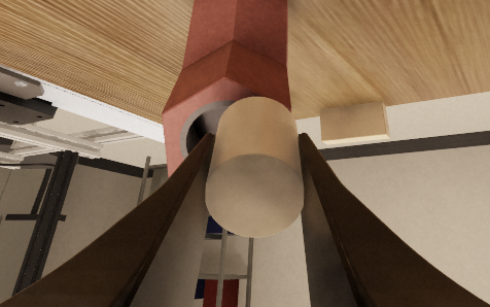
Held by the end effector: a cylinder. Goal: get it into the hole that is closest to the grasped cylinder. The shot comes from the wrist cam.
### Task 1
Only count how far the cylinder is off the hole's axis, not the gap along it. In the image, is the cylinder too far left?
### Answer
No
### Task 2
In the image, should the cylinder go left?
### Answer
Yes
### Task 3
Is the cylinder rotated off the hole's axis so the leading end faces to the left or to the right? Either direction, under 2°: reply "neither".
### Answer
neither
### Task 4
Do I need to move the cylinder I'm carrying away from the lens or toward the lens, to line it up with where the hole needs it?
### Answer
I need to move it away from the lens.
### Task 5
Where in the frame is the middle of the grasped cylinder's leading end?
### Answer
(257, 131)
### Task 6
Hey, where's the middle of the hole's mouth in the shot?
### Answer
(228, 144)
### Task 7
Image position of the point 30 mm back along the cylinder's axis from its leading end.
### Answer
(254, 196)
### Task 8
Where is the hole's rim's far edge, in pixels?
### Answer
(225, 180)
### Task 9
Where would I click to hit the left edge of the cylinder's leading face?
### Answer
(217, 128)
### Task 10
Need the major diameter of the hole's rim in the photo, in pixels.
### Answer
85 px
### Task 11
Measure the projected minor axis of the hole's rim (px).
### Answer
74 px
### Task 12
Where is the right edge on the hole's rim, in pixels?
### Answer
(271, 147)
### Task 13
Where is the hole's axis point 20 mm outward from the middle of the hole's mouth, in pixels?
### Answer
(223, 182)
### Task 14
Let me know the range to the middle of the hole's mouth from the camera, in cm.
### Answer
16.3 cm
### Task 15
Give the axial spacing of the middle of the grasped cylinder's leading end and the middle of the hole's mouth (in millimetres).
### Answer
7 mm
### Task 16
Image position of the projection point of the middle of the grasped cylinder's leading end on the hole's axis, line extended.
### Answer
(226, 156)
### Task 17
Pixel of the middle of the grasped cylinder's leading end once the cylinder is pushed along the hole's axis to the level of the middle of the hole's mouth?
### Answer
(258, 120)
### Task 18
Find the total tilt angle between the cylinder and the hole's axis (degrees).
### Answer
1°
